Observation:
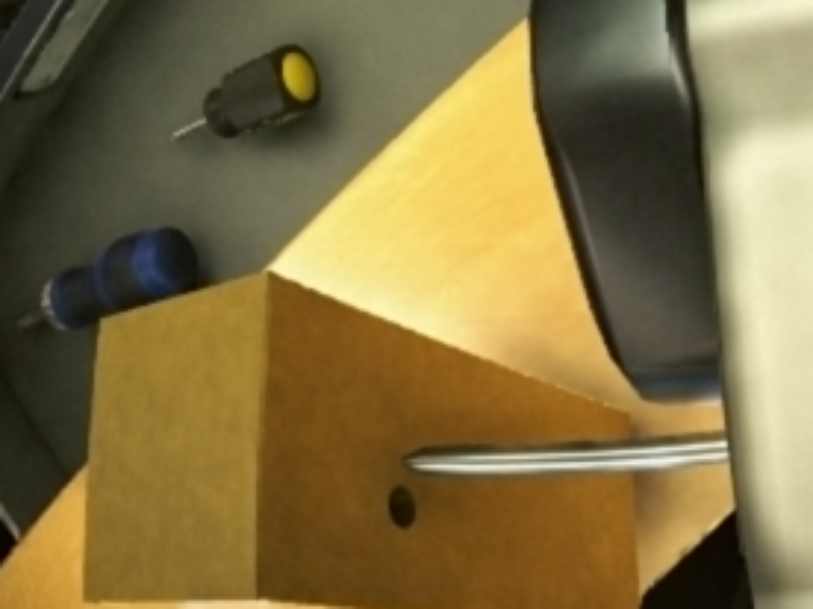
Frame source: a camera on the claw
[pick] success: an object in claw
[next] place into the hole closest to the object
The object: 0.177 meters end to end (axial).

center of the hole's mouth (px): x=402, y=507
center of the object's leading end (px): x=404, y=462
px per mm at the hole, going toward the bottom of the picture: 6.6
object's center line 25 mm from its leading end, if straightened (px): x=535, y=443
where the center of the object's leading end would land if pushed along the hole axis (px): x=396, y=463
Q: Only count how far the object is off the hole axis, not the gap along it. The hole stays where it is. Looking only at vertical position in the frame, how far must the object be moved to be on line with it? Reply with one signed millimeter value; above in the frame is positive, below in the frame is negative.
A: -6.8 mm
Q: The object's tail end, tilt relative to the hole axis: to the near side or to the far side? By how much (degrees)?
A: far side, 5.3°
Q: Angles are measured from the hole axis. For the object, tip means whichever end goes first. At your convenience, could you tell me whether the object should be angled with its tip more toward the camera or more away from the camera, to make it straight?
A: Away
